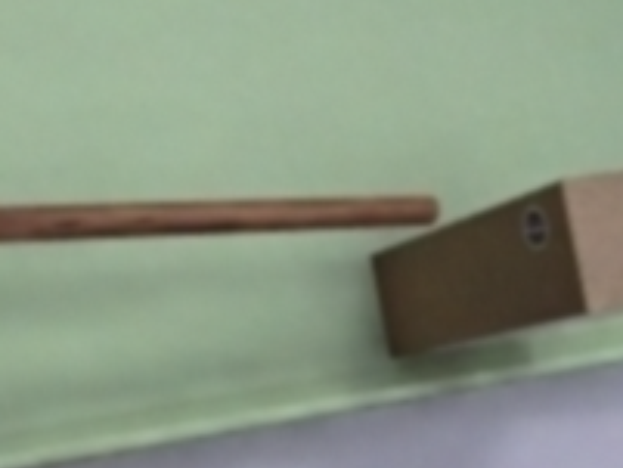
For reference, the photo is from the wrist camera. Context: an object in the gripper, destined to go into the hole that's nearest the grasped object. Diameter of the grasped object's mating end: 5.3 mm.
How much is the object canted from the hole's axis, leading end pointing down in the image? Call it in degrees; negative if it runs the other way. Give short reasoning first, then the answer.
Leading end at (434, 210)
50 mm back along its center line: (151, 219)
If it were straight, that would be at (152, 251)
The difference has a component of 31.4 px up in the image
At about 6.38 px/mm, that's 31.4 / 6.38 = 4.9 mm
Its back end leans asin(4.9 / 50) = 6° that way, so its leading end points down in the image
So: 6
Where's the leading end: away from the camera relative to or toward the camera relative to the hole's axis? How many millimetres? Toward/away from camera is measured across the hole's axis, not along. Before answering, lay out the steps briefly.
Leading end at (434, 210), hole at (535, 228)
Gap along the axis ≈ 13.7 mm
Pushed straight in, it lands at (505, 199)
Its miss has a component of 25.8 px away from the camera
Scale that way ≈ 3.23 px/mm
Offset = 25.8 / 3.23 = 8.0 mm
So: Away, 8.0 mm
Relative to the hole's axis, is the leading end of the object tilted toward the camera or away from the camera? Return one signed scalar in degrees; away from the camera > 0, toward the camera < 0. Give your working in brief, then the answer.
Leading end at (434, 210)
50 mm back along its center line: (151, 219)
If it were straight, that would be at (152, 251)
The difference has a component of 1.9 px toward the camera
At about 1.94 px/mm, that's 1.9 / 1.94 = 1.0 mm
Its back end leans asin(1.0 / 50) = 1° that way, so its leading end points away from the camera
So: 1
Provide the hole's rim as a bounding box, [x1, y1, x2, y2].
[524, 209, 545, 246]
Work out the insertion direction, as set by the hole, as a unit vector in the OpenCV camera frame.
[0.94, -0.15, 0.30]
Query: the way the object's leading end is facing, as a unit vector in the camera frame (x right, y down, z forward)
[0.95, -0.06, 0.32]
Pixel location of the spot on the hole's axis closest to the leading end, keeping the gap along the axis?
(462, 239)
